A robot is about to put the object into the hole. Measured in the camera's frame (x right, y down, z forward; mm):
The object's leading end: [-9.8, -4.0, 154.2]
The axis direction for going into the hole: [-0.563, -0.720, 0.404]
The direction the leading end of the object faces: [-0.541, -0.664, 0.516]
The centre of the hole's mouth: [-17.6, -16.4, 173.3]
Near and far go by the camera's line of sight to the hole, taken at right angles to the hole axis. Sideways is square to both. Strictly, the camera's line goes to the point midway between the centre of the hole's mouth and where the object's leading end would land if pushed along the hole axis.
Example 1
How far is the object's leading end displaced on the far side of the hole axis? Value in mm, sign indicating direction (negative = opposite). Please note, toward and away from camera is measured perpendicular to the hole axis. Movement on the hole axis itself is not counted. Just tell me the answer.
-11.5
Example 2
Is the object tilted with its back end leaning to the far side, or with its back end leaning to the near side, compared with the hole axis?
near side
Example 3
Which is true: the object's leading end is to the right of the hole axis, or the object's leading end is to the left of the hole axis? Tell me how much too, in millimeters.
1.8 mm left
